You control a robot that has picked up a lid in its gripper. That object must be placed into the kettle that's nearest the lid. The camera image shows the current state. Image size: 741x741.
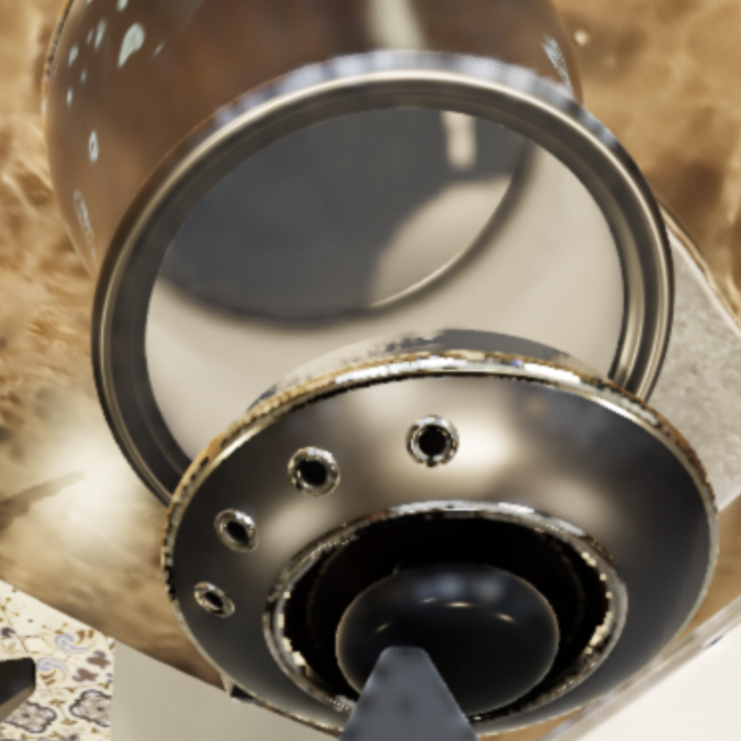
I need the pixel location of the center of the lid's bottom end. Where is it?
(438, 521)
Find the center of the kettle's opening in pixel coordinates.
(401, 365)
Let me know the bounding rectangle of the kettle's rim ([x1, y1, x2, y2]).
[117, 88, 658, 565]
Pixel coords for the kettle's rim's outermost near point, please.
(311, 101)
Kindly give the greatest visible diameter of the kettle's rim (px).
552
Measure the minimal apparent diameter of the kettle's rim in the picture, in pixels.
468
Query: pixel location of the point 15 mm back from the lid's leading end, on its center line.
(444, 595)
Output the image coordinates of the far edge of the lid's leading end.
(484, 651)
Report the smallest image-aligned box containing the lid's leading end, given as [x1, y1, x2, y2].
[209, 326, 662, 656]
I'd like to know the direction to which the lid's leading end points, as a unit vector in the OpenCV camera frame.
[-0.01, -0.54, 0.84]
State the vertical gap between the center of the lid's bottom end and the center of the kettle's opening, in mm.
12
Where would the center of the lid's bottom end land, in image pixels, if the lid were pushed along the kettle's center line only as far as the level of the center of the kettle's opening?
(422, 471)
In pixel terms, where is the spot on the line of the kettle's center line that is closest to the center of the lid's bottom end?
(417, 412)
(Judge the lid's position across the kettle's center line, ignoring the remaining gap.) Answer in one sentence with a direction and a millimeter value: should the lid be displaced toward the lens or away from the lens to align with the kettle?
It should be displaced 21 mm toward the lens.
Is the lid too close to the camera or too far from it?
Too far
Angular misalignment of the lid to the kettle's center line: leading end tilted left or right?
right
